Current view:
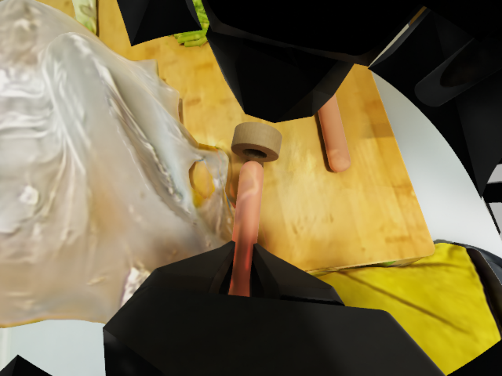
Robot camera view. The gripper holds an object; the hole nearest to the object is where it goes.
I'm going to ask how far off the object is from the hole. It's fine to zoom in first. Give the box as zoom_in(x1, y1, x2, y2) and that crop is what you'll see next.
zoom_in(170, 130, 310, 270)
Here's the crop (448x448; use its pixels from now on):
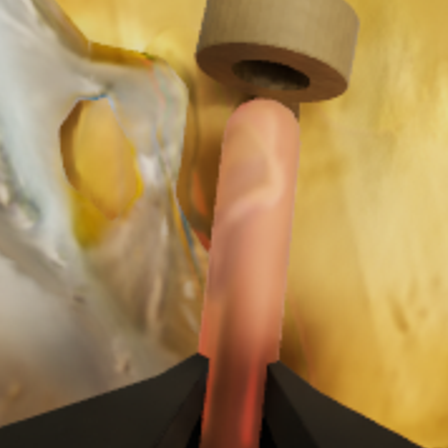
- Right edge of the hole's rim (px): [310, 84]
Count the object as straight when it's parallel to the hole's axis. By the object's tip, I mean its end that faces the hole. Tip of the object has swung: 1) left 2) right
1
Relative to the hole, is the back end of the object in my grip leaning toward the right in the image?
Yes
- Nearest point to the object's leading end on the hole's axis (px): [265, 102]
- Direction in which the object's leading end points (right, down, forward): [0.11, -0.99, 0.10]
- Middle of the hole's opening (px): [270, 76]
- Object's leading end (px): [266, 99]
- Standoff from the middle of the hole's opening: 6.9 mm
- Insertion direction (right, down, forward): [0.19, -0.97, 0.12]
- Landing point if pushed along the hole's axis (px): [272, 72]
